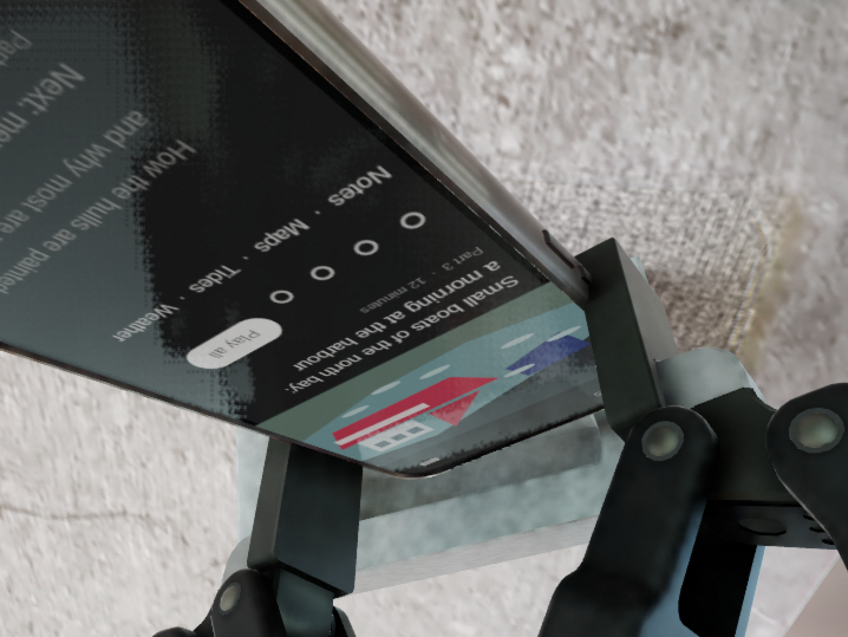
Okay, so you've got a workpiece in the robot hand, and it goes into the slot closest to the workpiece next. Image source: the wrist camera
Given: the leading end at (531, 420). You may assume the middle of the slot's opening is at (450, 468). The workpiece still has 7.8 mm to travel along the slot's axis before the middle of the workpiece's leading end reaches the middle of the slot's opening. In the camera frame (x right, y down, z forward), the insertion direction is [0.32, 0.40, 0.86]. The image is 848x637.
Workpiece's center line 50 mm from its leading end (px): (406, 352)
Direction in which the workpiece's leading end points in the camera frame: [0.56, 0.37, 0.74]
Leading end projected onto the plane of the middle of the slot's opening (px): (538, 429)
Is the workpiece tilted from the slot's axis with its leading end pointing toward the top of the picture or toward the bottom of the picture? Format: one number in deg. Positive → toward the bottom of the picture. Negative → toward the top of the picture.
1
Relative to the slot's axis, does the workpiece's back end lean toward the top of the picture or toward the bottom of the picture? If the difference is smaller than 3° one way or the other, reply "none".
none
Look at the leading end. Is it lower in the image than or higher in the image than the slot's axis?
Higher
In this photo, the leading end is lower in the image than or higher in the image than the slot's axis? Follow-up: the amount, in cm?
Higher, 0.82 cm
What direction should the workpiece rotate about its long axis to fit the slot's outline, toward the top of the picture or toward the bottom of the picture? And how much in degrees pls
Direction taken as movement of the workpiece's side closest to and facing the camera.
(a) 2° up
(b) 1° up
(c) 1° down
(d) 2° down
d
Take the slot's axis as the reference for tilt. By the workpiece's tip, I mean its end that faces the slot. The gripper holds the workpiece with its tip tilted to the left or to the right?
The tip is tilted to the right.
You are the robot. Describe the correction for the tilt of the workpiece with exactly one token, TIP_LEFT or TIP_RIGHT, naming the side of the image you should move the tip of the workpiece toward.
TIP_LEFT
